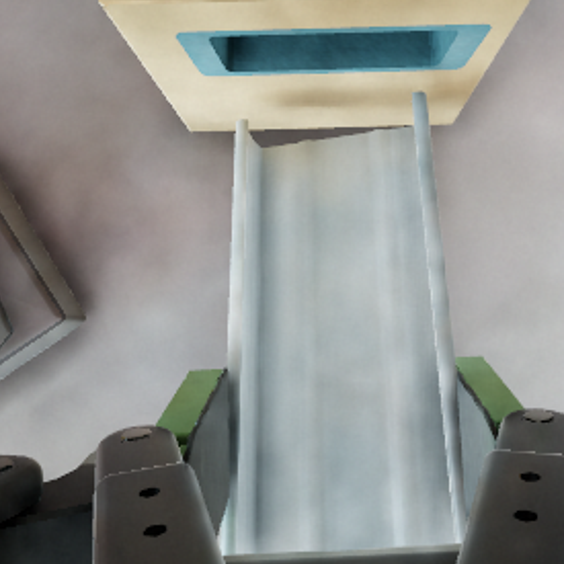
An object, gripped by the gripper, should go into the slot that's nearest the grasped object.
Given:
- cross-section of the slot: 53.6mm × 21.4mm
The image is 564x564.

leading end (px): x=334, y=122
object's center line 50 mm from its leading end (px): x=342, y=313
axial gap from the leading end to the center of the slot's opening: 9.3 mm
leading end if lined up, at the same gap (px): x=334, y=91
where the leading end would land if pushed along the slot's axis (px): x=333, y=88
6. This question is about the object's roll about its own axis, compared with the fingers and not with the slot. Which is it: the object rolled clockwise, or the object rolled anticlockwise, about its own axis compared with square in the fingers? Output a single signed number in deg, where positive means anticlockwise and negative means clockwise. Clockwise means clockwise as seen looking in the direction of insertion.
13
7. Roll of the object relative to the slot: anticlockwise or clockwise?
anticlockwise
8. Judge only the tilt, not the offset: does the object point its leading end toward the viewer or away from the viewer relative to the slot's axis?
away
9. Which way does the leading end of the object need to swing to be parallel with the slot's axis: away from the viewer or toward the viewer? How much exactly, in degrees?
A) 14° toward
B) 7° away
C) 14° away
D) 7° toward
A
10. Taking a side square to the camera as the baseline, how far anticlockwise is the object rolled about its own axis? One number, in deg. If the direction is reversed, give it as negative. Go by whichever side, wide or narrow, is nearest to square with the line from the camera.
13
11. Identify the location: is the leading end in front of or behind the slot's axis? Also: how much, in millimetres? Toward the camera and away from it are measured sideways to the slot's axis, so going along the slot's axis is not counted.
behind, 24.1 mm
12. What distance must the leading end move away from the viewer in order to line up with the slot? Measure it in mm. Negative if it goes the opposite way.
-24.1
